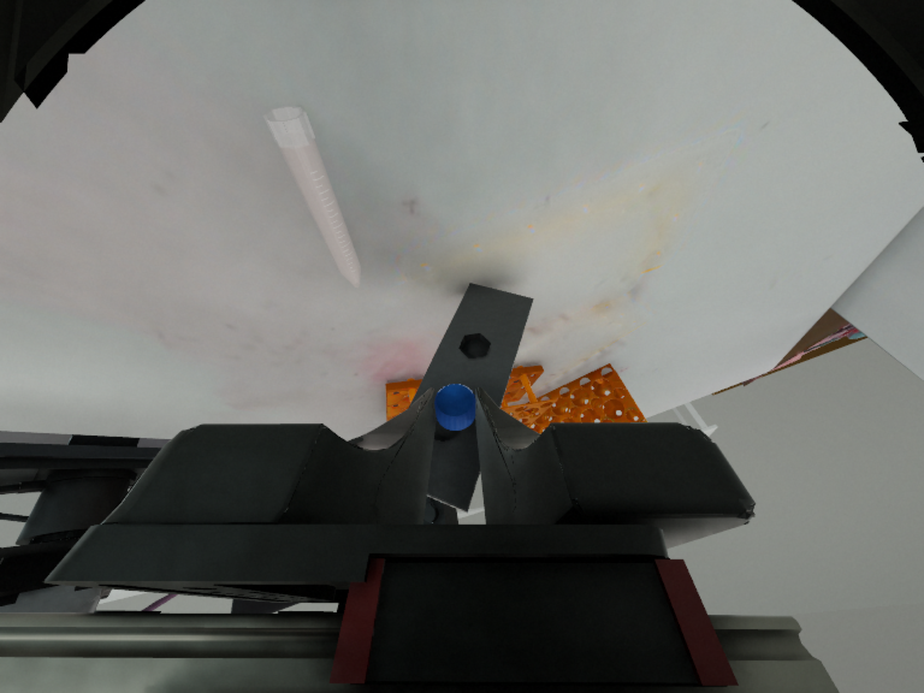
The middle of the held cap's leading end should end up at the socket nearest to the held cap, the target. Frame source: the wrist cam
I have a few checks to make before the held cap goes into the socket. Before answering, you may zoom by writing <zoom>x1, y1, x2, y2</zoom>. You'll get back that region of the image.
<zoom>390, 370, 520, 500</zoom>
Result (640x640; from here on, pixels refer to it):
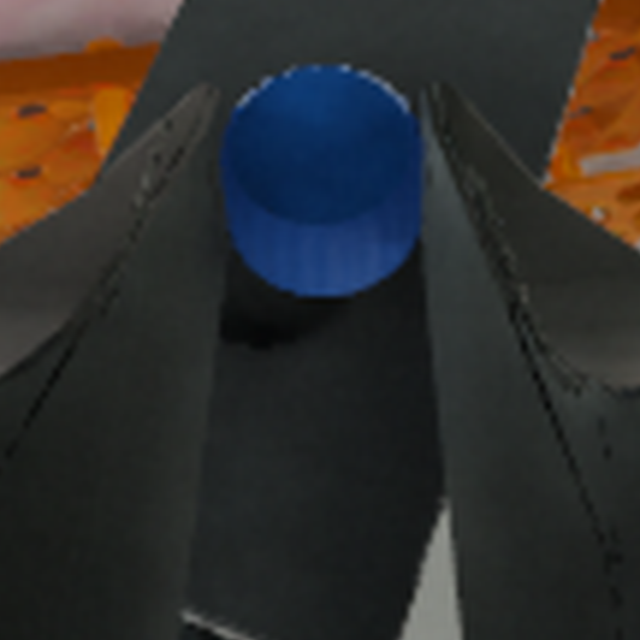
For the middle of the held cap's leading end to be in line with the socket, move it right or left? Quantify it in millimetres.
left, 7.7 mm
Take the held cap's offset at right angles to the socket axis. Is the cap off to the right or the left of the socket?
It's off to the right.
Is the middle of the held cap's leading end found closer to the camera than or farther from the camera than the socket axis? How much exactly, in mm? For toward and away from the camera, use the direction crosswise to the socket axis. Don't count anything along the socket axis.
closer, 4.3 mm
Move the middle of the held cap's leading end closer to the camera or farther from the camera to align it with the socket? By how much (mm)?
farther, 4.3 mm
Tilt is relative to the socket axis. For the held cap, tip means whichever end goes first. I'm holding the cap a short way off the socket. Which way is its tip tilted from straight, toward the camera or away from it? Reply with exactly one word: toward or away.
toward
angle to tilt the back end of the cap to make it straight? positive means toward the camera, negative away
+9°
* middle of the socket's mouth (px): (265, 250)
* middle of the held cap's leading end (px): (325, 203)
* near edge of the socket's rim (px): (281, 345)
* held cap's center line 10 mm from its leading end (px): (321, 155)
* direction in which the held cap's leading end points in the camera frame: [0.03, 0.67, 0.74]
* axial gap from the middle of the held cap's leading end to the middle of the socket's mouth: 24.3 mm
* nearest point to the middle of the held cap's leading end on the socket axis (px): (249, 179)
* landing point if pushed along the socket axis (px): (333, 272)
